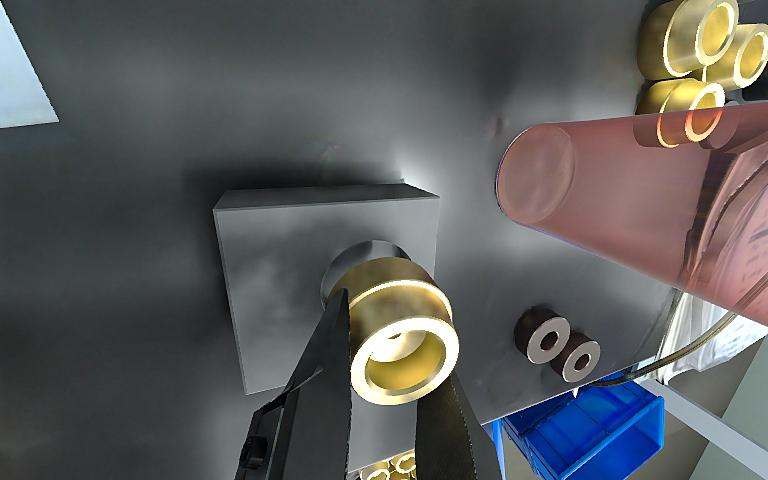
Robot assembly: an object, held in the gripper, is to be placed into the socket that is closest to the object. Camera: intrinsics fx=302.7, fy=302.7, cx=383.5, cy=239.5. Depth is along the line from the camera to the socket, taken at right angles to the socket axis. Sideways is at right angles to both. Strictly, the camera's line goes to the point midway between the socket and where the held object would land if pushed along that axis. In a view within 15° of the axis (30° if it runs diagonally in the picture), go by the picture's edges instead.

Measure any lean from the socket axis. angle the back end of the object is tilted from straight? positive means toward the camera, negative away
-2°

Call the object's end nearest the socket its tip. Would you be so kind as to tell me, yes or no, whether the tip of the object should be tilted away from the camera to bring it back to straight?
Yes

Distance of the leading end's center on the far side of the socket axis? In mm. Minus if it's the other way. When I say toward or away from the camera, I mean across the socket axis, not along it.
-3.0

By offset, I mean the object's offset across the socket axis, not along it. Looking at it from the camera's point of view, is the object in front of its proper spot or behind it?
front

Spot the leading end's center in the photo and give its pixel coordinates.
x=382, y=306

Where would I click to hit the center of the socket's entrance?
x=370, y=287

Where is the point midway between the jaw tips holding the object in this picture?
x=388, y=314

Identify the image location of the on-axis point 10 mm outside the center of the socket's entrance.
x=378, y=299

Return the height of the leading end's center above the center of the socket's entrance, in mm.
19.2

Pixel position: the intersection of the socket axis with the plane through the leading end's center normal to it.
x=386, y=311

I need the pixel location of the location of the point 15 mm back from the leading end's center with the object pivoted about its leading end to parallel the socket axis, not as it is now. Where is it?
x=398, y=330

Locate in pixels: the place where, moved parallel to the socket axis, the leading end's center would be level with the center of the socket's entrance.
x=366, y=282
